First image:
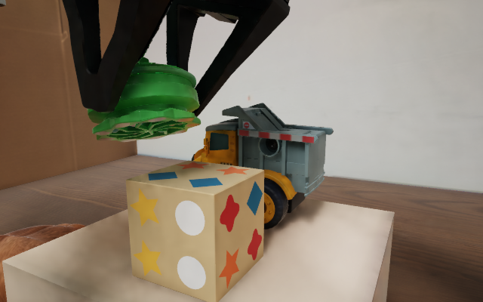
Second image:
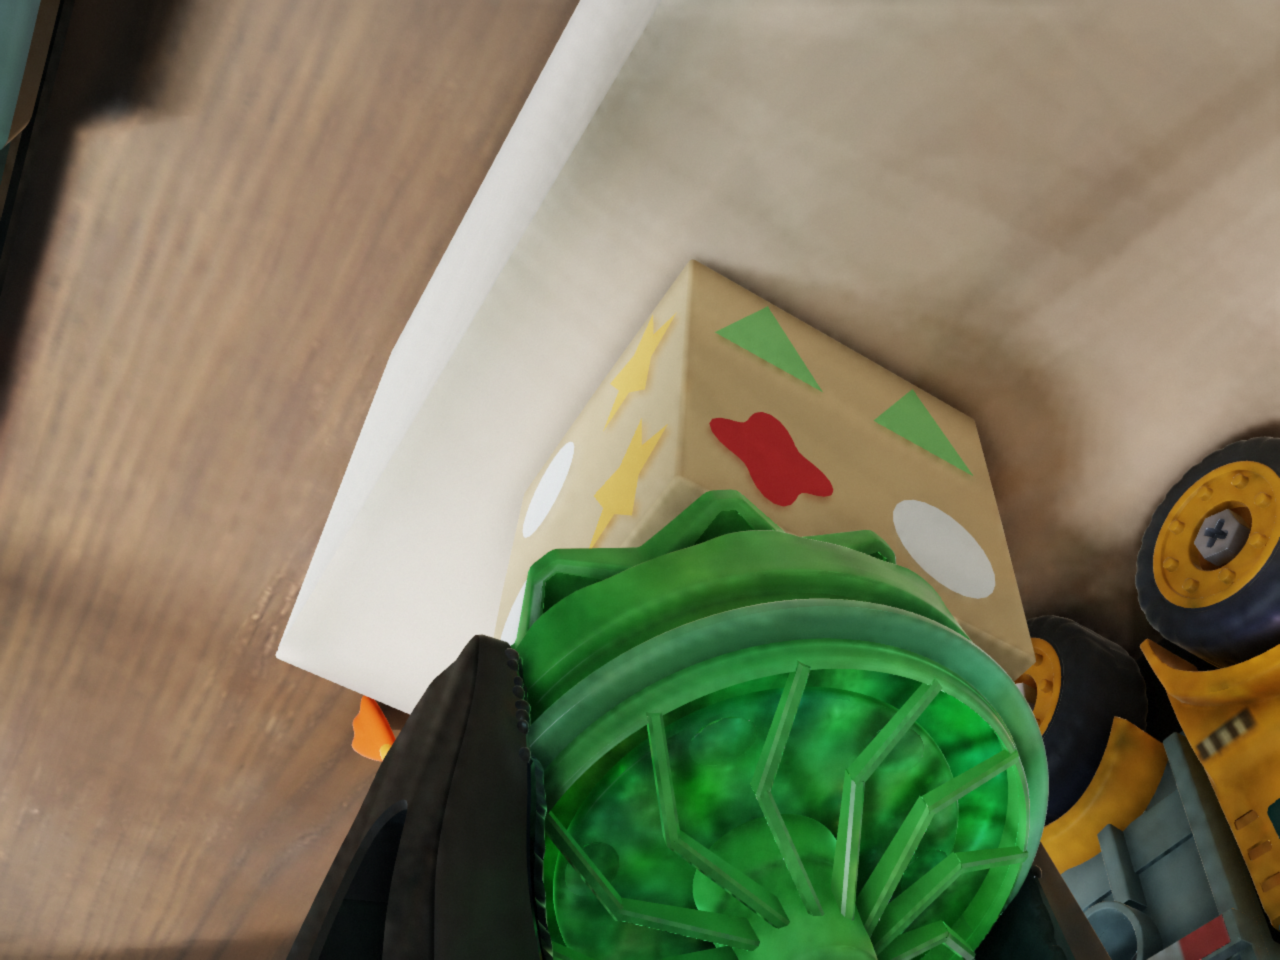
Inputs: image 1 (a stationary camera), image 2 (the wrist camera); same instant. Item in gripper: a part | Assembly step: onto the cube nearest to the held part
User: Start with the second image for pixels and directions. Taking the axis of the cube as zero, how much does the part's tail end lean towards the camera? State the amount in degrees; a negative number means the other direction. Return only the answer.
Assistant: 9.6

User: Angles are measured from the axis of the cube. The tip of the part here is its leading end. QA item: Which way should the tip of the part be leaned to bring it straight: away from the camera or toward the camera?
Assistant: The tip should be leaned 9.6° toward the camera.

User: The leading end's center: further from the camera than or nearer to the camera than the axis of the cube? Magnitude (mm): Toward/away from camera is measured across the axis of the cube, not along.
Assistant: 22 mm nearer

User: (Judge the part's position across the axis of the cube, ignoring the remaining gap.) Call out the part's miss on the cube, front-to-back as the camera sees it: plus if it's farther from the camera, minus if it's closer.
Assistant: -22 mm

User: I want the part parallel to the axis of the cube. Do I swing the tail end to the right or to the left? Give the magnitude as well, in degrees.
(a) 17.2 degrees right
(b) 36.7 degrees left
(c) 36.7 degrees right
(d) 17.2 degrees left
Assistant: d

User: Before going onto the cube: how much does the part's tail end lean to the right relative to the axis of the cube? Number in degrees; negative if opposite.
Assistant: 17.2
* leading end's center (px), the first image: (149, 131)
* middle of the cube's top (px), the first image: (198, 173)
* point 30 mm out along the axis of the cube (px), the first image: (197, 112)
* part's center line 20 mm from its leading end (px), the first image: (142, 89)
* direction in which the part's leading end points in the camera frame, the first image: [0.18, 0.98, -0.10]
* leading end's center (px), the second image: (696, 713)
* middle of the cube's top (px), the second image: (743, 704)
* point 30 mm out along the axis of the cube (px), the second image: (743, 924)
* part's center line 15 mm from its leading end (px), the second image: (742, 819)
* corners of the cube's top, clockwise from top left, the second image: (675, 477), (1043, 666), (794, 878), (468, 739)
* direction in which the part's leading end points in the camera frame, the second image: [-0.23, -0.45, 0.86]
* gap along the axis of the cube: 22 mm
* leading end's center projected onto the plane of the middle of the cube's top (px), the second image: (701, 564)
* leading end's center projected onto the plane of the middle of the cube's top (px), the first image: (151, 176)

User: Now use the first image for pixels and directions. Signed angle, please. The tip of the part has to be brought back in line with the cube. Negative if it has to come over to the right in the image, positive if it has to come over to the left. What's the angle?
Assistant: 7.0°

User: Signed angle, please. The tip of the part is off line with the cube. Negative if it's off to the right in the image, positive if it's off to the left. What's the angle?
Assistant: -7.0°
